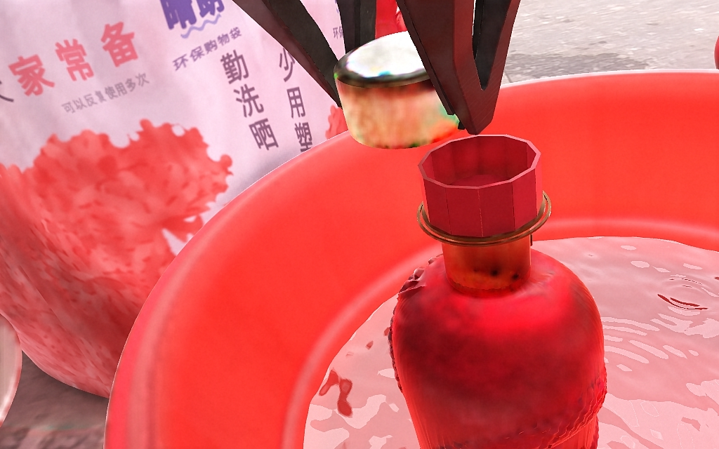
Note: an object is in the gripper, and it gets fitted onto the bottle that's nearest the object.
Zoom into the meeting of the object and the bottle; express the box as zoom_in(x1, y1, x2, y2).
zoom_in(270, 0, 620, 350)
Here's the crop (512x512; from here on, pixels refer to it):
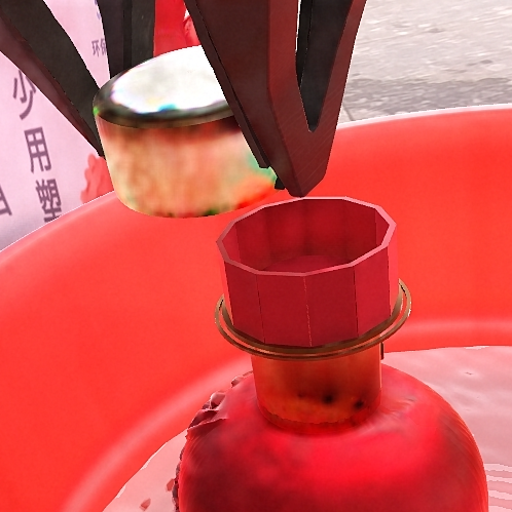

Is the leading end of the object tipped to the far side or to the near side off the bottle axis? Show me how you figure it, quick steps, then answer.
Leading end at (208, 170)
20 mm back along its center line: (194, 90)
If it were straight, that would be at (196, 88)
The difference has a component of 2.1 px to the near side
At about 1.32 px/mm, that's 2.1 / 1.32 = 1.6 mm
Its tail end leans asin(1.6 / 20) = 5° that way, so its leading end points to the far side
Answer: far side

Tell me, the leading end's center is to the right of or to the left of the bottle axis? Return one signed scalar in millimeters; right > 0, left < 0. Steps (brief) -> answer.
Leading end at (208, 170), bottle at (303, 232)
Gap along the axis ≈ 12.5 mm
Pushed straight on, it lands at (215, 218)
Its miss has a component of 86.2 px left
Scale that way ≈ 4.29 px/mm
Offset = 86.2 / 4.29 = 20.1 mm
Answer: -20.1

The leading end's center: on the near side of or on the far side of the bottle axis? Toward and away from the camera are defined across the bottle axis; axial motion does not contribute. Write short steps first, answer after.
Leading end at (208, 170), bottle at (303, 232)
Gap along the axis ≈ 12.5 mm
Pushed straight on, it lands at (215, 218)
Its miss has a component of 26.4 px to the far side
Scale that way ≈ 1.83 px/mm
Offset = 26.4 / 1.83 = 14.4 mm
Answer: far side

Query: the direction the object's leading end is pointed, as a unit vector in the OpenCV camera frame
[0.21, 0.79, 0.57]
